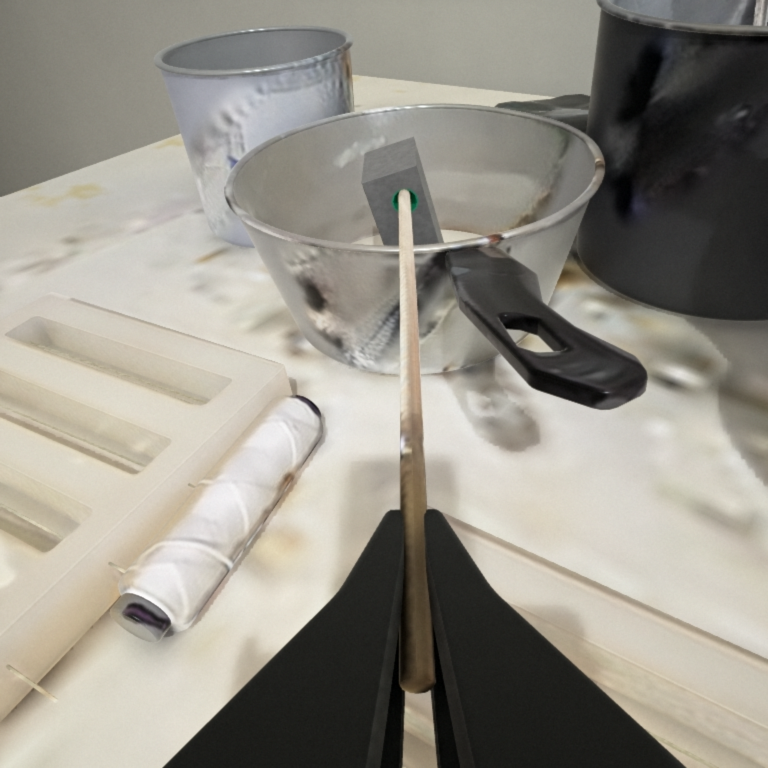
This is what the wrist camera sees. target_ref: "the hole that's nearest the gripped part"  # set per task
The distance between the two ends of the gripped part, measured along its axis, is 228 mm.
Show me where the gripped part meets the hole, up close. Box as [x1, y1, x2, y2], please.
[350, 150, 450, 250]
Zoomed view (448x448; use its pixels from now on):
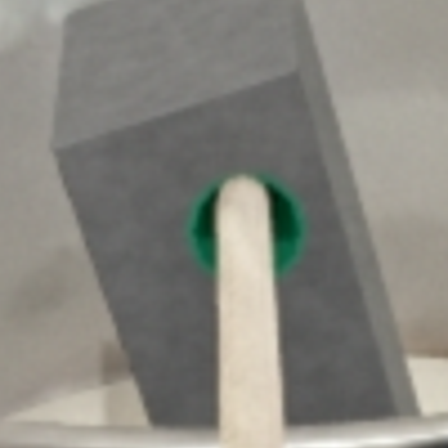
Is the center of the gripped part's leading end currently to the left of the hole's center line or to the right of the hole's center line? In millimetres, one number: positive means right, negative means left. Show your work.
Leading end at (242, 199), hole at (246, 230)
Gap along the axis ≈ 1.6 mm
Pushed straight in, it lands at (242, 193)
Its miss has a component of 2.9 px left
Scale that way ≈ 9.68 px/mm
Offset = 2.9 / 9.68 = 0.3 mm
=> -0.3
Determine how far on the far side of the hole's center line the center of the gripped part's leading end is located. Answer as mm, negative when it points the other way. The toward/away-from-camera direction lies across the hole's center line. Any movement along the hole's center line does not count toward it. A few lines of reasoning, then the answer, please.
Leading end at (242, 199), hole at (246, 230)
Gap along the axis ≈ 1.6 mm
Pushed straight in, it lands at (242, 193)
Its miss has a component of 37.1 px to the near side
Scale that way ≈ 9.39 px/mm
Offset = 37.1 / 9.39 = 4.0 mm
=> -4.0
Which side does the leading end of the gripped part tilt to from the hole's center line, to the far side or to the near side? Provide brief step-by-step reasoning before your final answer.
Leading end at (242, 199)
50 mm back along its center line: (247, 375)
If it were straight, that would be at (250, 421)
The difference has a component of 45.0 px to the near side
At about 10.6 px/mm, that's 45.0 / 10.6 = 4.2 mm
Its tail end leans asin(4.2 / 50) = 5° that way, so its leading end points to the far side
=> Far side
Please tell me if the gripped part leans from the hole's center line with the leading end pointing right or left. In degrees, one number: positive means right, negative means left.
0
